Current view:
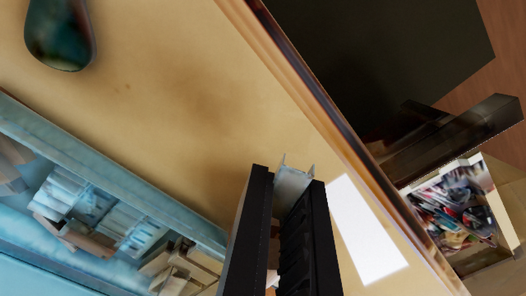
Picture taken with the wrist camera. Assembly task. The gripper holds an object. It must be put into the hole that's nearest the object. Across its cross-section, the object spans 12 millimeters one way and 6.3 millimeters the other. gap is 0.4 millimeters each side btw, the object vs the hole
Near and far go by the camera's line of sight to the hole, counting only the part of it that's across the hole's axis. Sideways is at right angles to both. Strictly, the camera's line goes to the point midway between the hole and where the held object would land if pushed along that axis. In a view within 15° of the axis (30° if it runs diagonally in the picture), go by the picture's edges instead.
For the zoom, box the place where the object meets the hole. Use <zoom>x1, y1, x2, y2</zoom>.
<zoom>220, 140, 350, 270</zoom>
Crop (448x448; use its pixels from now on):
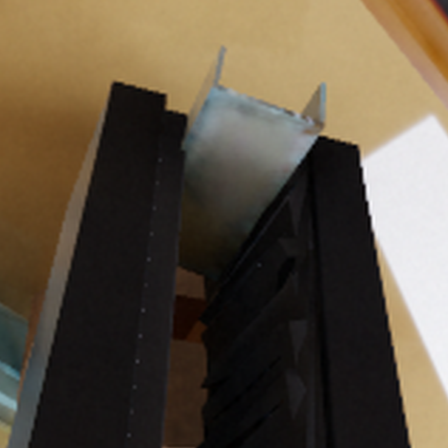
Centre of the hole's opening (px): (171, 315)
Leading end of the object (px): (177, 244)
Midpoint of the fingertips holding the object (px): (200, 185)
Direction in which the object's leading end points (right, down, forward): [-0.26, 0.70, 0.66]
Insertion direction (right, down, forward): [-0.25, 0.71, 0.66]
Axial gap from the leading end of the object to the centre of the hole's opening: 18.7 mm
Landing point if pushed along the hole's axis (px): (143, 308)
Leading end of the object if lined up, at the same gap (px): (210, 253)

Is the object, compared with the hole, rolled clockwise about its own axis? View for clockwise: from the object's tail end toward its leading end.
Yes

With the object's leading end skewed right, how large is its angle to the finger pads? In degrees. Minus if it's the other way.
0

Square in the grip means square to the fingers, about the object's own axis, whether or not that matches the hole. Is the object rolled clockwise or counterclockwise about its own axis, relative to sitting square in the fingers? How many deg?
Clockwise, 7°

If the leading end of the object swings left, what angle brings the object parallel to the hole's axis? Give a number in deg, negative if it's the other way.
-1

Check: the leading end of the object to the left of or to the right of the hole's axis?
Left

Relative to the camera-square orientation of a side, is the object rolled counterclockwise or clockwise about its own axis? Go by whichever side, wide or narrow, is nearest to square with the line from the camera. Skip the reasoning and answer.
Counterclockwise
